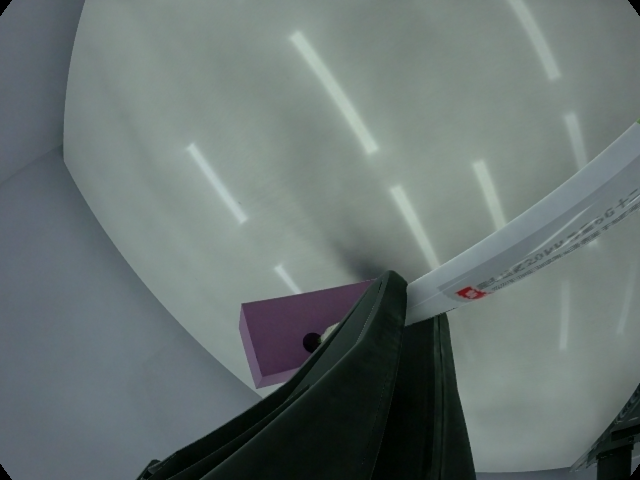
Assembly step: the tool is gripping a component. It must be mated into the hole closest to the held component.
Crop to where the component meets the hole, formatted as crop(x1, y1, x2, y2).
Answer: crop(260, 280, 360, 380)
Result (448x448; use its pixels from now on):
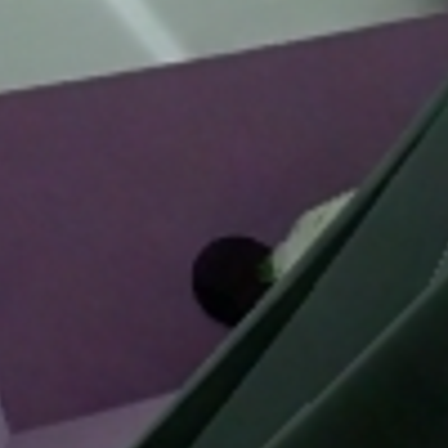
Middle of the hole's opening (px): (241, 282)
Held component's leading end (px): (263, 273)
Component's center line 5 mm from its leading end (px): (283, 266)
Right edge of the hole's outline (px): (290, 287)
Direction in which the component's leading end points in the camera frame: [-0.39, 0.46, 0.80]
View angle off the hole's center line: 26 deg
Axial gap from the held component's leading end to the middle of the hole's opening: 1 mm
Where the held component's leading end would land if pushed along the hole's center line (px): (261, 275)

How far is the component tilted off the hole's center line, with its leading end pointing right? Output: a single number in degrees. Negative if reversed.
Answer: -6

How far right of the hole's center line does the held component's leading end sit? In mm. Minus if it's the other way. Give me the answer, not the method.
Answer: 2

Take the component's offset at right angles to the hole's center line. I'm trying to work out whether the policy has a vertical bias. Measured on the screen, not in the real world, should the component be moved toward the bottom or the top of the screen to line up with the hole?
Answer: Bottom

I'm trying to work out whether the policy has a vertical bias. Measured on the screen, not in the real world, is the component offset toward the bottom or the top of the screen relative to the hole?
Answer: Top

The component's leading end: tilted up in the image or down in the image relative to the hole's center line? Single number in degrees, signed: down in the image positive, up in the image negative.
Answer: -12

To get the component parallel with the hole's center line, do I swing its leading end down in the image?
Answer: Yes
